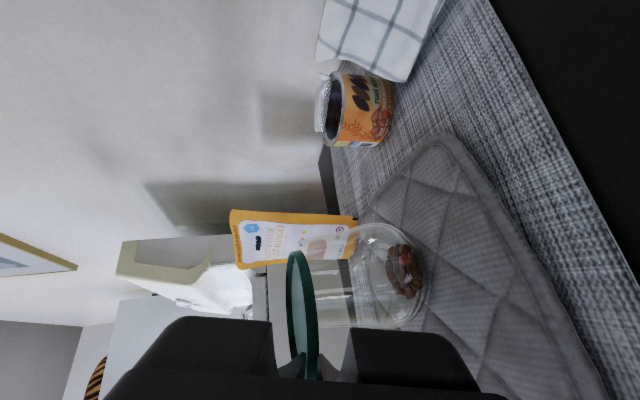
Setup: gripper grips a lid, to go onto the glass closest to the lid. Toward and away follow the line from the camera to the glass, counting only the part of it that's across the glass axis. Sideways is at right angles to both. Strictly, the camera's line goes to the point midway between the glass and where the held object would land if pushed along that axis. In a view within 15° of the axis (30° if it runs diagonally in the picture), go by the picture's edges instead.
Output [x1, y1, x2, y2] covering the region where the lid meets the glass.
[170, 150, 420, 400]
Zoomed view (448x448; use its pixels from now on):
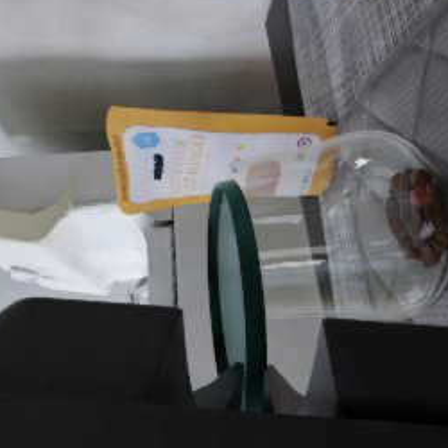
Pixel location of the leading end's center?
[237, 290]
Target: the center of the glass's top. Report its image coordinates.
[235, 236]
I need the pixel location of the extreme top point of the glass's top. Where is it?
[228, 162]
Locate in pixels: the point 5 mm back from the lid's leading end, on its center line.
[225, 292]
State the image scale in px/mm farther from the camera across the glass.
0.4
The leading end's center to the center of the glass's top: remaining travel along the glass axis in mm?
4 mm
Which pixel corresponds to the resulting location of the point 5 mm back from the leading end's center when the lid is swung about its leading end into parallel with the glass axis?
[225, 292]
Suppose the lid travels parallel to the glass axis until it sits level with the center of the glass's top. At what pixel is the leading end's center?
[246, 288]
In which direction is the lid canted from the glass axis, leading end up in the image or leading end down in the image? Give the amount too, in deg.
Down, 1 deg
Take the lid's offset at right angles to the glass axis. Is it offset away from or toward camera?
Toward
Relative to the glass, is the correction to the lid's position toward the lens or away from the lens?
Away from the lens
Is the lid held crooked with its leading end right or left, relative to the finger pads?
Right
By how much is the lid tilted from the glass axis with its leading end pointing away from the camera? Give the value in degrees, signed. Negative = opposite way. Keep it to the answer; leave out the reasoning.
+1
